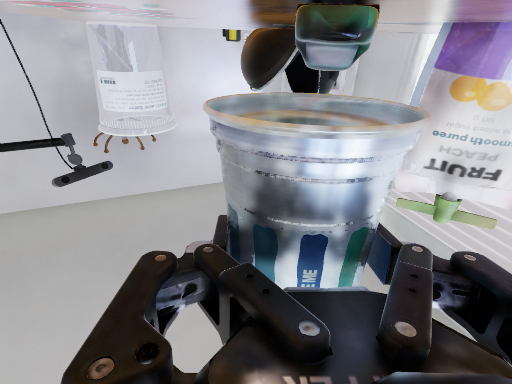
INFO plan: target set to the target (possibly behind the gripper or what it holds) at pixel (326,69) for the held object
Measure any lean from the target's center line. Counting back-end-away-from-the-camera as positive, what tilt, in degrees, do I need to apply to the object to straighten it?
3 degrees
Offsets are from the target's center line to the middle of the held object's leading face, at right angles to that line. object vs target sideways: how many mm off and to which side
5.0 mm, left
